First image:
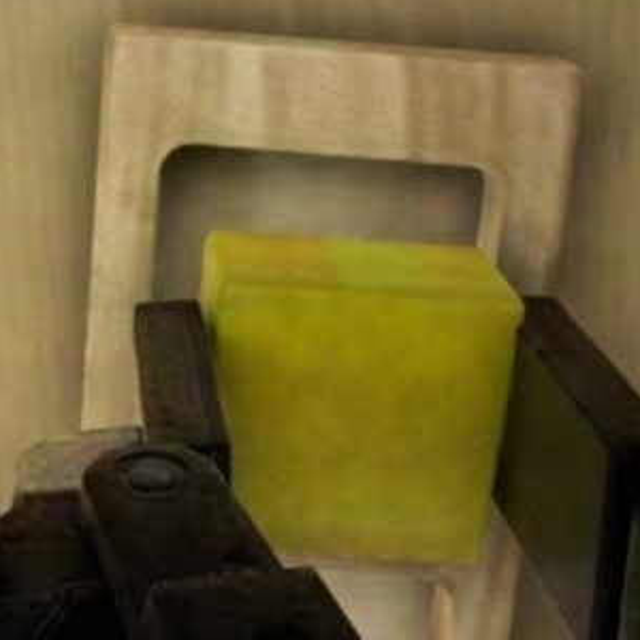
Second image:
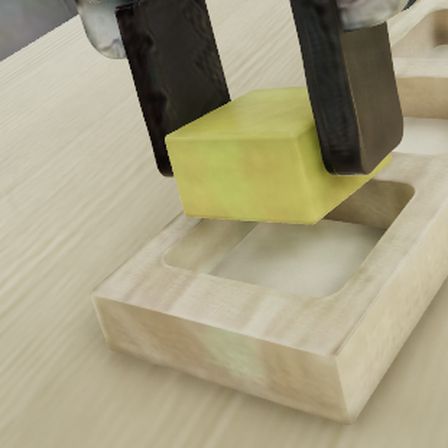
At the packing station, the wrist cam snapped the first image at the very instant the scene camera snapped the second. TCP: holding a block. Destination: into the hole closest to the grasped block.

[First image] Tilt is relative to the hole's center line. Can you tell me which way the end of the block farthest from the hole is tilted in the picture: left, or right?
Right

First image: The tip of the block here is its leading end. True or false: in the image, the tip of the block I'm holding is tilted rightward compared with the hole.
False

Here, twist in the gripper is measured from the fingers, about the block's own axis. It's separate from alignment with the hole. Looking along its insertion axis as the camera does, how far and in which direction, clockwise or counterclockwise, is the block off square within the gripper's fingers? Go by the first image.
It's 5° clockwise off square in the fingers.

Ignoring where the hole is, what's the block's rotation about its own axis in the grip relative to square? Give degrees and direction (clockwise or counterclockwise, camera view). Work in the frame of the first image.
5° clockwise

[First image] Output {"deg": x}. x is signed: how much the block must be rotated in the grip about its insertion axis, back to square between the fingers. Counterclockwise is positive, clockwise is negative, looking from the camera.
{"deg": 5}

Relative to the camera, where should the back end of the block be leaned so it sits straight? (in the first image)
Toward the camera

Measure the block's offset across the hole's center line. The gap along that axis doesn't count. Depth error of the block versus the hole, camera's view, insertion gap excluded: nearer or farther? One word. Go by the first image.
farther
